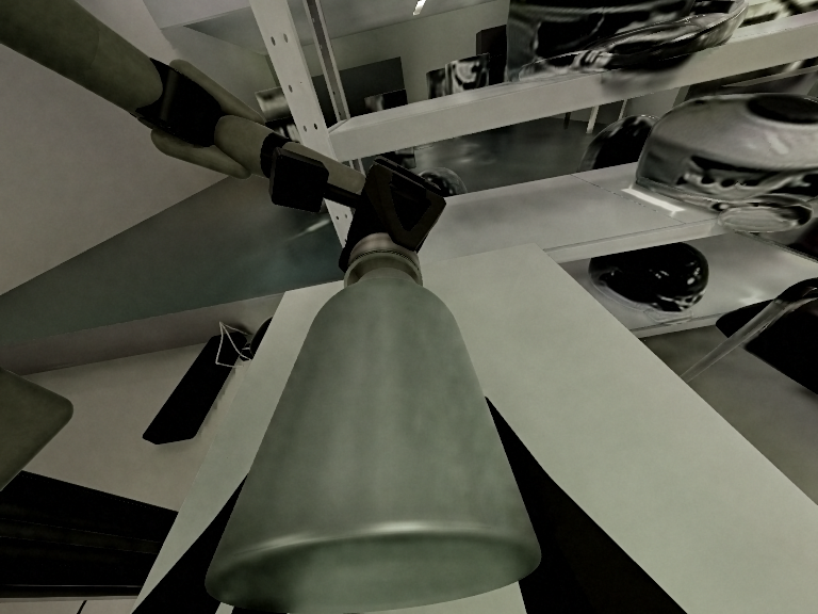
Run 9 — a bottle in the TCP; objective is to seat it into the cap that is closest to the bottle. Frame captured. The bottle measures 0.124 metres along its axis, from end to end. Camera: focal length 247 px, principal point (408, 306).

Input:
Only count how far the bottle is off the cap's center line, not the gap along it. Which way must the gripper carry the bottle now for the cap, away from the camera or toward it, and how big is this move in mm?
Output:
Toward the camera, 3 mm.
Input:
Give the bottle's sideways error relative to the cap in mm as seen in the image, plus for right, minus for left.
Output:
+2 mm
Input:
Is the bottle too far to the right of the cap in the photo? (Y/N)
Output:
Y
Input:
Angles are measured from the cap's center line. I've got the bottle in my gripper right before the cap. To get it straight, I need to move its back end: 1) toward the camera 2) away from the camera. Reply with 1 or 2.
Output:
2
